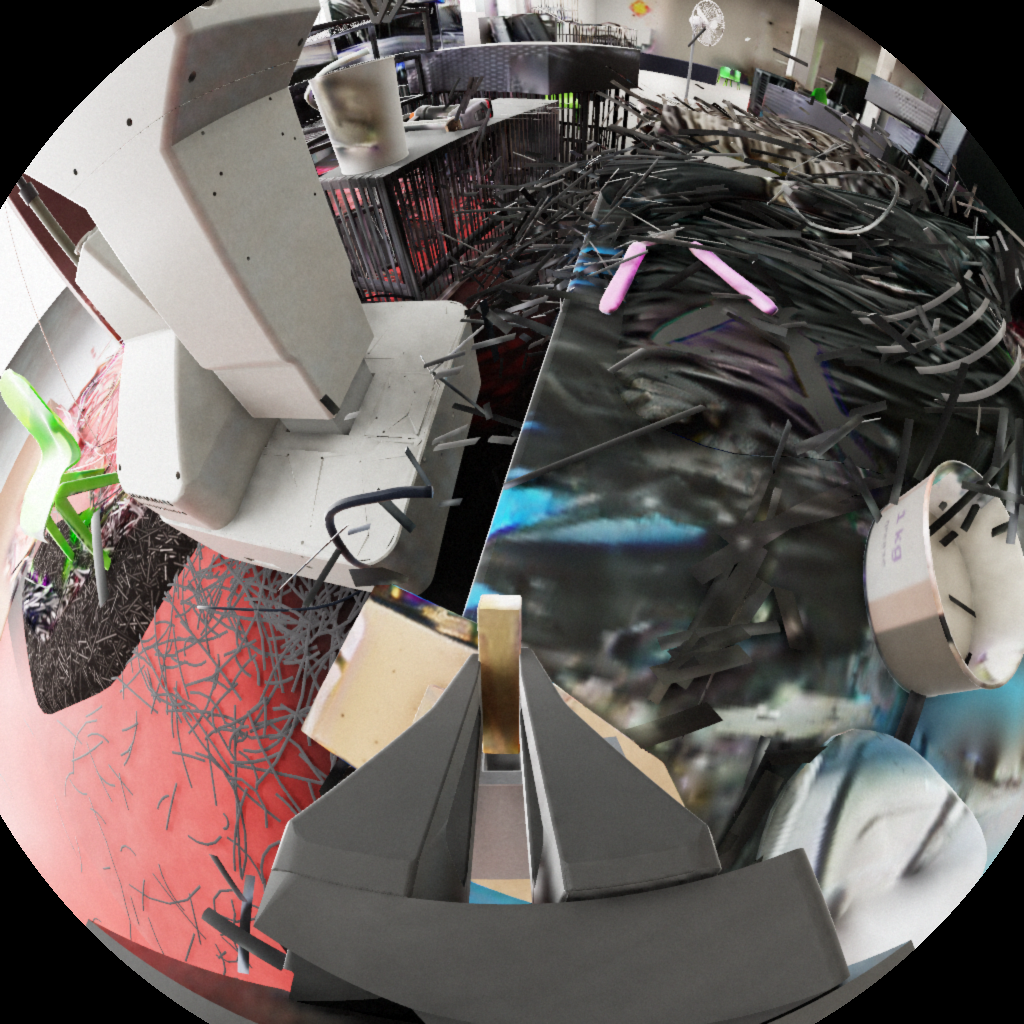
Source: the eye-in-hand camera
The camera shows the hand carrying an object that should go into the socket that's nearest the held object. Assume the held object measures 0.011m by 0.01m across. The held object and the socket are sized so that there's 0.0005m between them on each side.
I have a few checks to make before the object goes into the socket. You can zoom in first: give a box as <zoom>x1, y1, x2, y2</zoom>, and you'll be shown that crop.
<zoom>410, 620, 620, 830</zoom>
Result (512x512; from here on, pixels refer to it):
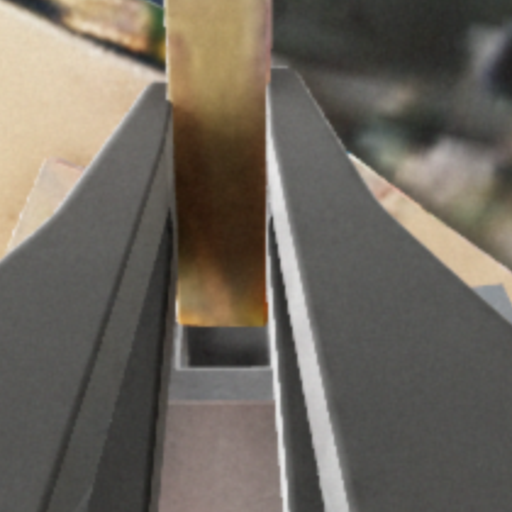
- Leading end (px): [224, 302]
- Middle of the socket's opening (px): [226, 342]
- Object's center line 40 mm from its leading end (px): [220, 22]
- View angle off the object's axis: 49.6 degrees
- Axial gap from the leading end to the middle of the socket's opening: 8 mm
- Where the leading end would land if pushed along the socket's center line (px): [225, 350]
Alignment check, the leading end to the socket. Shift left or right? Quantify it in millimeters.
0 mm
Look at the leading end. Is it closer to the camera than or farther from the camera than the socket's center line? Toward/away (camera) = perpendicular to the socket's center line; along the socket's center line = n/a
Closer
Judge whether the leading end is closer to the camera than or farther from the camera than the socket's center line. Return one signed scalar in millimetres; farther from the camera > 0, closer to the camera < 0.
-2
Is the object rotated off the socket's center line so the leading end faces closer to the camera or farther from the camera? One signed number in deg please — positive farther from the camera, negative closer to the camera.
5.7
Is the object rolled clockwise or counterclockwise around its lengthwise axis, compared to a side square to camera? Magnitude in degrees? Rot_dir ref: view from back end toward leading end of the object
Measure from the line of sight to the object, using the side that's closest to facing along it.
Clockwise, 3.3 degrees
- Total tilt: 5.7 degrees
